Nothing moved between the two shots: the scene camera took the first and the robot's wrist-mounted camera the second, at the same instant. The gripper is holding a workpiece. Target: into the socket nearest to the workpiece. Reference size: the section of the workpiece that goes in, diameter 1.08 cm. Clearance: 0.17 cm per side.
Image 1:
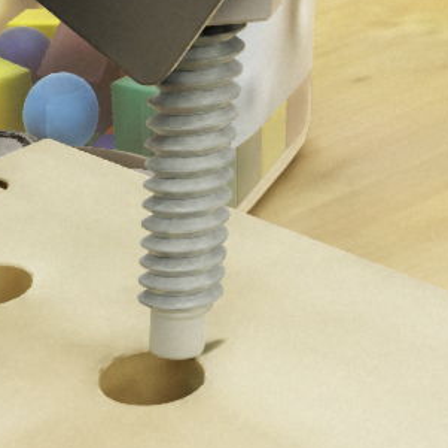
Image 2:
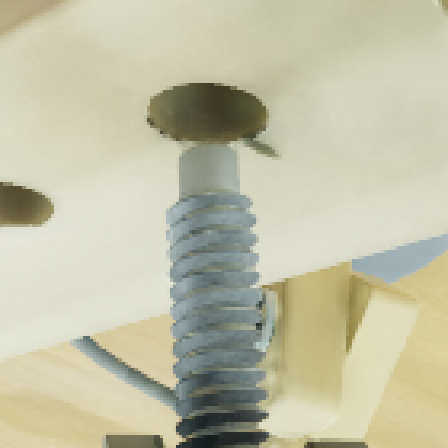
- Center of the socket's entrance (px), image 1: [151, 376]
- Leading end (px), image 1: [175, 350]
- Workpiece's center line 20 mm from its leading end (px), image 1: [186, 198]
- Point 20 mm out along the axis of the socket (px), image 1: [144, 236]
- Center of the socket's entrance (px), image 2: [206, 115]
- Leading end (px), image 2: [207, 154]
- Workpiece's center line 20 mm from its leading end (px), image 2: [216, 310]
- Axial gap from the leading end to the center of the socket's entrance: 3.4 mm
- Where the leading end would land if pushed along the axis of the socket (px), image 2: [210, 129]
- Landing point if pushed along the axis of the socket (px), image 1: [176, 373]
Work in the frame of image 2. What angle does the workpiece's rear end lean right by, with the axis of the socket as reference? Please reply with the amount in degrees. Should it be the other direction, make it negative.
8
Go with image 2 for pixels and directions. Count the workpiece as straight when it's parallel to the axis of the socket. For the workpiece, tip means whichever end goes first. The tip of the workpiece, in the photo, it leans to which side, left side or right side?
left
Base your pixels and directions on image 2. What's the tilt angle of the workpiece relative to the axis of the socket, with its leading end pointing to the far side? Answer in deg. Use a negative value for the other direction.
-5
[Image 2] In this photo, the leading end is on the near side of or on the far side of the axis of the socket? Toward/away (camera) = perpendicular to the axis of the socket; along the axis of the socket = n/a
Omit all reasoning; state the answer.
Far side
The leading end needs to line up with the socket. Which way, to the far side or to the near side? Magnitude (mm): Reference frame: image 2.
3.4 mm to the near side
